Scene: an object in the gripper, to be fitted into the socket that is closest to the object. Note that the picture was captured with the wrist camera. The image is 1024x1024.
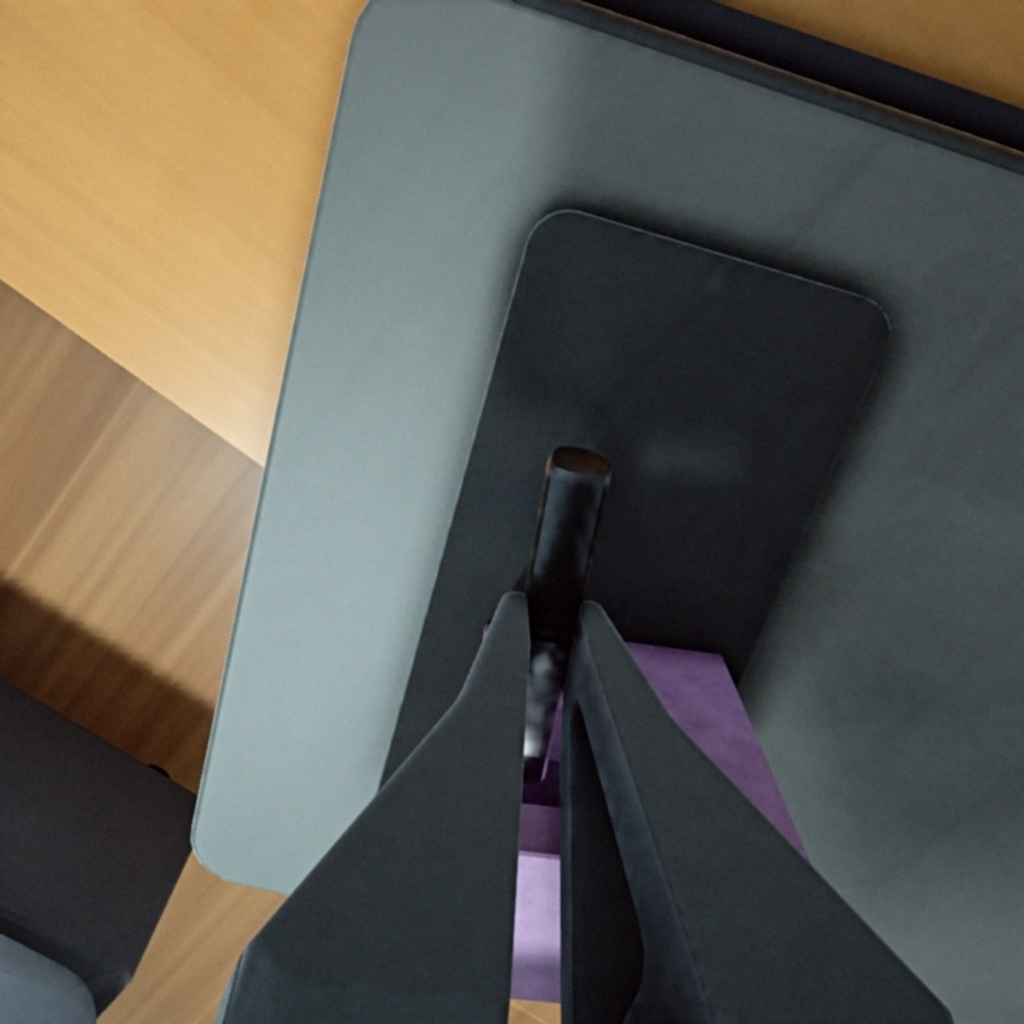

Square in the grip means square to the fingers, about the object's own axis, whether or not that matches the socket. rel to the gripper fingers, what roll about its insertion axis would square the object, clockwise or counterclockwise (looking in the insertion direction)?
counterclockwise
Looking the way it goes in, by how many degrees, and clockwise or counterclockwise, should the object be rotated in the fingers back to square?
It should be rotated 6° counterclockwise back to square.
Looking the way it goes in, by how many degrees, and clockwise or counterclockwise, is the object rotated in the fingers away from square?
It's rotated 6° clockwise away from square.
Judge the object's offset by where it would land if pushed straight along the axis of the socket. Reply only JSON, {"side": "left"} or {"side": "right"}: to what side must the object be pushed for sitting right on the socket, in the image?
{"side": "right"}
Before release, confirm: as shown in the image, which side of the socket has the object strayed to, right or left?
Left
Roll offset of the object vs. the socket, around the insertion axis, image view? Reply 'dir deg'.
cw 6
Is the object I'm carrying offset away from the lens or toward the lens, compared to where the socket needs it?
It's offset away from the lens.
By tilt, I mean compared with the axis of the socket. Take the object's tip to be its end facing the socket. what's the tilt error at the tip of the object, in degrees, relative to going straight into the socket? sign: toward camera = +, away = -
-9°
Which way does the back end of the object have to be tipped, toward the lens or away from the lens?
Away from the lens
